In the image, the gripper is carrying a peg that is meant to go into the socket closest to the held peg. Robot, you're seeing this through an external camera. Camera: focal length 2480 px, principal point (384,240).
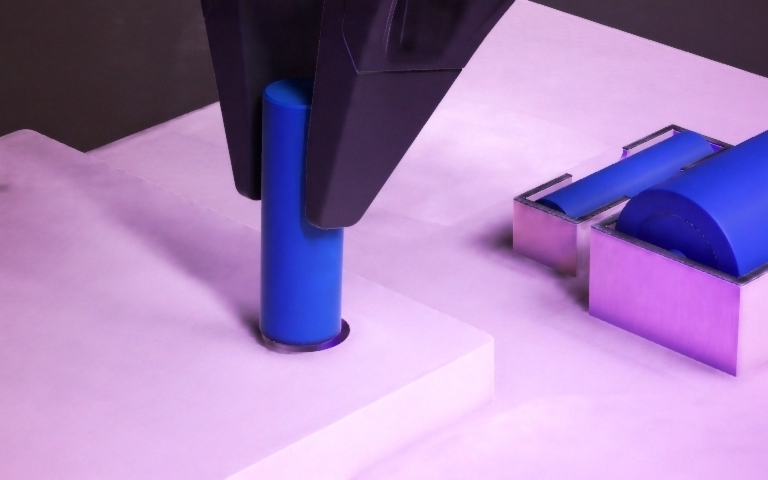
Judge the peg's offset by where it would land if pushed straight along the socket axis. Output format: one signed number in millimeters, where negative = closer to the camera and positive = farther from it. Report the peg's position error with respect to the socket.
-3.2
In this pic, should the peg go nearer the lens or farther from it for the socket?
Farther
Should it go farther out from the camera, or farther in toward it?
Farther out from the camera, 3.2 mm.
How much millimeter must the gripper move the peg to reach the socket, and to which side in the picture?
1.0 mm to the right
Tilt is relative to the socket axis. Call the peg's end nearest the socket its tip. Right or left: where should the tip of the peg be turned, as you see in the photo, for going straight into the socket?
right
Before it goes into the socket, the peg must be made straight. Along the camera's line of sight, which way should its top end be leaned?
Toward the camera
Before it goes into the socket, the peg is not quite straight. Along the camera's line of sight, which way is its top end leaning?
Away from the camera
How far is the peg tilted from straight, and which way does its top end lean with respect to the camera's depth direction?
2 degrees, top end away from the camera
